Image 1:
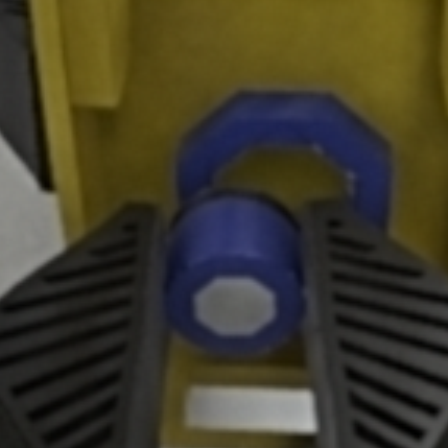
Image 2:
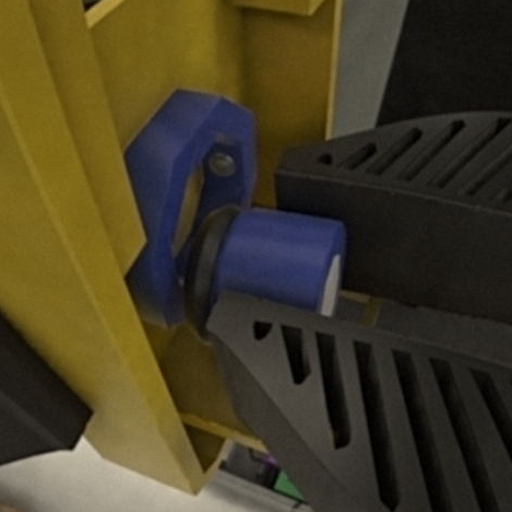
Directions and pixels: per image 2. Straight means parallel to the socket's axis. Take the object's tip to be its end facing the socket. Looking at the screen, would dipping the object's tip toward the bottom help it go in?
No
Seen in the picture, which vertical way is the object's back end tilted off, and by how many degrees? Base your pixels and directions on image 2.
Up, 6°
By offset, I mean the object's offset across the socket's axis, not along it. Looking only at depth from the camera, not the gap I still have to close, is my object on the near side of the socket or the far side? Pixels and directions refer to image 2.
It's on the near side.
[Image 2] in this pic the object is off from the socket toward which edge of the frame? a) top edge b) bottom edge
b
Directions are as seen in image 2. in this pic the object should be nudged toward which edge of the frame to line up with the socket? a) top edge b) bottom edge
a
